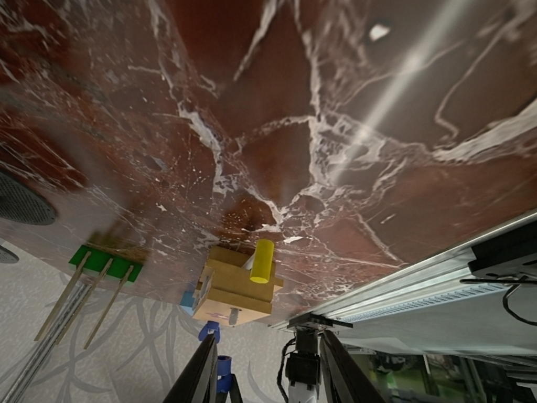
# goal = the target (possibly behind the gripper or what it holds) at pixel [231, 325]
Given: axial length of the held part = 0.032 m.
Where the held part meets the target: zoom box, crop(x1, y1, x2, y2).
crop(150, 303, 250, 403)
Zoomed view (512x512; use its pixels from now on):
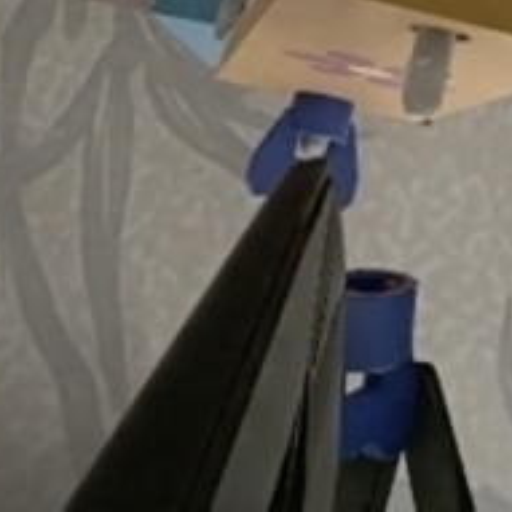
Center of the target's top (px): (417, 117)
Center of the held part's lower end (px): (366, 281)
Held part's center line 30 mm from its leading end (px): (346, 468)
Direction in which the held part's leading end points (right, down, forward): [0.04, -0.91, 0.41]
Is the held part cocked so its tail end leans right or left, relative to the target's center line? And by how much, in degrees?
Right, 9°
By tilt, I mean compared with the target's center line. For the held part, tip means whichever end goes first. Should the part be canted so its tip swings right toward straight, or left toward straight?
Right
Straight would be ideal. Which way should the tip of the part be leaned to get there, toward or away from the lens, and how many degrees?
Away from the lens, 13°
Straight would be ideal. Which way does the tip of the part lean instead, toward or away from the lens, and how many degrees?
Toward the lens, 13°
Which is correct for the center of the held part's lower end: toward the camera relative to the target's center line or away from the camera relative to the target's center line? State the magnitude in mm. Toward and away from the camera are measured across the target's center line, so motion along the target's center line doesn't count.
Can't tell exactly from this view: probably between 10 mm toward and 11 mm away. I'd look again from closer, or from another side.
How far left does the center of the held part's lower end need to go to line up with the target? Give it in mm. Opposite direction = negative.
-3
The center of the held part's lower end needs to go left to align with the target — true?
No
